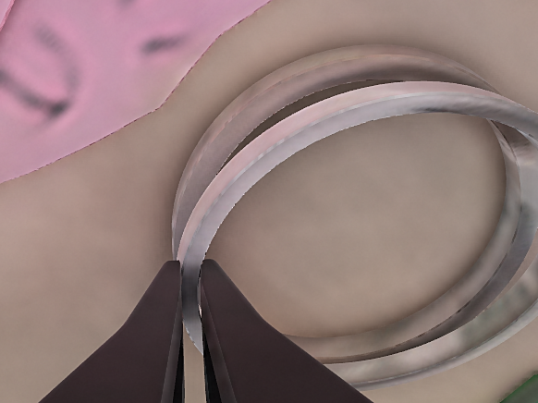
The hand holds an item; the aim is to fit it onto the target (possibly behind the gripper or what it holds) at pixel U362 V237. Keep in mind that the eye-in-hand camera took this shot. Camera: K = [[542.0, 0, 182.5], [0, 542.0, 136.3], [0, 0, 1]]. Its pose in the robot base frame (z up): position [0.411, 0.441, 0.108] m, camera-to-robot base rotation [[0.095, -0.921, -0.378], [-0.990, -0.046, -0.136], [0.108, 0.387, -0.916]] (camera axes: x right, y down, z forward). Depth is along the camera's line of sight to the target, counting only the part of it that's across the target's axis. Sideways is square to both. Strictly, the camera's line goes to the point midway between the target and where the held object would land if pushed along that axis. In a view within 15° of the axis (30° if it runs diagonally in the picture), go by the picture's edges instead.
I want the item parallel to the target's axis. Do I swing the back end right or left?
Right
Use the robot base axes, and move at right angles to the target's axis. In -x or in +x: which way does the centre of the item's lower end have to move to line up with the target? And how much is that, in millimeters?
+x, 0.2 mm
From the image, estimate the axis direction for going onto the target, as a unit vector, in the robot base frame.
[0.00, 0.00, -1.00]
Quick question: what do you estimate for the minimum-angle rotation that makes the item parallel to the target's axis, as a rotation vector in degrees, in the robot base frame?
[2, 8, 0]
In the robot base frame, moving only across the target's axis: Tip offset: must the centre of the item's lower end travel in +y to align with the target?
No
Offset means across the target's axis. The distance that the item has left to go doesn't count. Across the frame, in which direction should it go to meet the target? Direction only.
right
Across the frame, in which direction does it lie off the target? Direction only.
left
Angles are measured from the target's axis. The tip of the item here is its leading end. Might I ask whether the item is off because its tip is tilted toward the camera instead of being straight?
Yes
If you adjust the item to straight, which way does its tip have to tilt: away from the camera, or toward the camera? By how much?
Away from the camera, 4.7 degrees
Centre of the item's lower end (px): [368, 256]
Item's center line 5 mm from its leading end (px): [377, 272]
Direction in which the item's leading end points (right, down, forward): [-0.06, -0.51, 0.86]
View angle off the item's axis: 47.8 degrees
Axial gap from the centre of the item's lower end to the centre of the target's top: 7.0 mm
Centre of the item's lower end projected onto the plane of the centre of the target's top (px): [355, 238]
